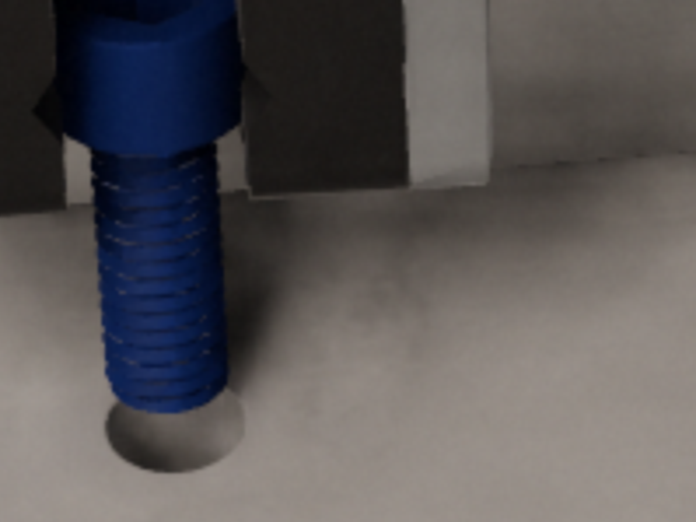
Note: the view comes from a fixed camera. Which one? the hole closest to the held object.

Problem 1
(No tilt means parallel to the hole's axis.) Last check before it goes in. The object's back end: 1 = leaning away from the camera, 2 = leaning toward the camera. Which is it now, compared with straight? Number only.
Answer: 1
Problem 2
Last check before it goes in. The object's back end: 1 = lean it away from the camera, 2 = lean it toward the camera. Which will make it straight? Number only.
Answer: 2
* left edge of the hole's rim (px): [106, 428]
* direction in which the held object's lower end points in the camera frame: [0.07, 0.85, 0.51]
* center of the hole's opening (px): [175, 422]
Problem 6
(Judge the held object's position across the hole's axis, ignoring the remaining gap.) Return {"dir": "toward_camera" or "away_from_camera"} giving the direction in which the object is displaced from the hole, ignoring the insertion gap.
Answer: {"dir": "away_from_camera"}
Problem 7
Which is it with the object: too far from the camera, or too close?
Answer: Too far from the camera, 2.5 mm.
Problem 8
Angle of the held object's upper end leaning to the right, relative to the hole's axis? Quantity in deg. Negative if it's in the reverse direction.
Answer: 1
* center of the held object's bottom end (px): [167, 378]
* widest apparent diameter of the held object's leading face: 124 px
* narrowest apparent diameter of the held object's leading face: 68 px
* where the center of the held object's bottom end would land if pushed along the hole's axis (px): [169, 396]
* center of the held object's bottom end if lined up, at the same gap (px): [174, 405]
